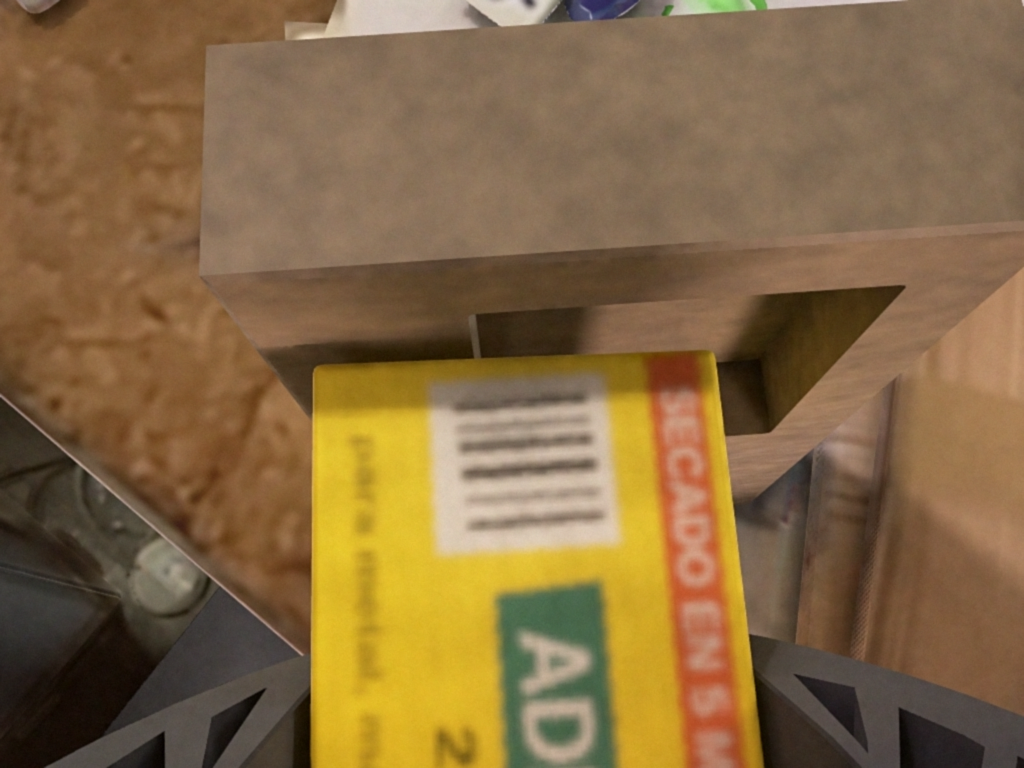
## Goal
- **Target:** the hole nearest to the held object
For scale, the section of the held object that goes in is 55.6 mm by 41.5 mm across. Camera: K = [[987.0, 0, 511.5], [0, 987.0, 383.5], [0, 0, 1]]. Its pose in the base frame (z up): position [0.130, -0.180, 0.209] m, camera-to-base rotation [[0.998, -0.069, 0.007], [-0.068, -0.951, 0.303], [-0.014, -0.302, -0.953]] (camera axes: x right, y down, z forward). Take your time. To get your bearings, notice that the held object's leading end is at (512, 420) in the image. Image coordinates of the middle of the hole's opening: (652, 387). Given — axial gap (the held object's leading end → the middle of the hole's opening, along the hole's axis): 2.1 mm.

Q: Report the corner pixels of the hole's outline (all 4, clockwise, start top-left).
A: (467, 314), (908, 284), (769, 433), (488, 452)
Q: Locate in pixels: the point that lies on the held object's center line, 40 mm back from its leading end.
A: (536, 749)
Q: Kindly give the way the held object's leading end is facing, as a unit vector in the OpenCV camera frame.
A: [-0.07, -0.95, 0.30]
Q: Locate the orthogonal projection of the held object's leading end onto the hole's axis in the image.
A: (654, 403)
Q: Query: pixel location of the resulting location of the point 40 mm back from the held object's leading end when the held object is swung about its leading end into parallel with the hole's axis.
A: (535, 749)
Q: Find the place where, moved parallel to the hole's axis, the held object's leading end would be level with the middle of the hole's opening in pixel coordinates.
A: (511, 405)
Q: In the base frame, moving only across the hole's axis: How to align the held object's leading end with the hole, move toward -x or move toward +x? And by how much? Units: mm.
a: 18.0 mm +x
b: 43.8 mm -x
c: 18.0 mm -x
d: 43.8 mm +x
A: a
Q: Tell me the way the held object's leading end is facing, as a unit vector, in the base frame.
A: [0.00, 1.00, 0.00]
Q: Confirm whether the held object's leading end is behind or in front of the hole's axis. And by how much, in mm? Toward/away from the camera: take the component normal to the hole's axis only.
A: Behind, 2.2 mm
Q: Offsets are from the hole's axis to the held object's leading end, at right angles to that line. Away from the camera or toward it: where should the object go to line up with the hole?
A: Toward it
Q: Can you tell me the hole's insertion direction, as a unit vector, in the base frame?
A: [0.00, 1.00, 0.00]
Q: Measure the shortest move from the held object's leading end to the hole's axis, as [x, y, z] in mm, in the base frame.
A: [18.0, 0.0, 3.7]
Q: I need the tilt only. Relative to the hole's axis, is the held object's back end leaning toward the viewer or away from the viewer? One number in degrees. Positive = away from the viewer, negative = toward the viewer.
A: 0
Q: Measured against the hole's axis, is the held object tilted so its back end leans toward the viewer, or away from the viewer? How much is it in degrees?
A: 0°
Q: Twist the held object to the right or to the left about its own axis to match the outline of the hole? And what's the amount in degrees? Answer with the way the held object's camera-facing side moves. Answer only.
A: Left, 1°
